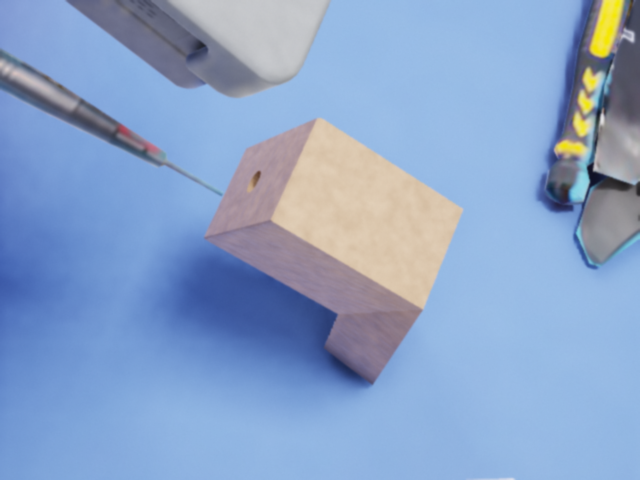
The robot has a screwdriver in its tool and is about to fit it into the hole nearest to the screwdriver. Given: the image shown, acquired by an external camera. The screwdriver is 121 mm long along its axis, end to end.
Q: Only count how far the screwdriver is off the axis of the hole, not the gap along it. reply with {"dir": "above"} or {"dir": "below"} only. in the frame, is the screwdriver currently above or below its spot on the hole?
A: {"dir": "below"}
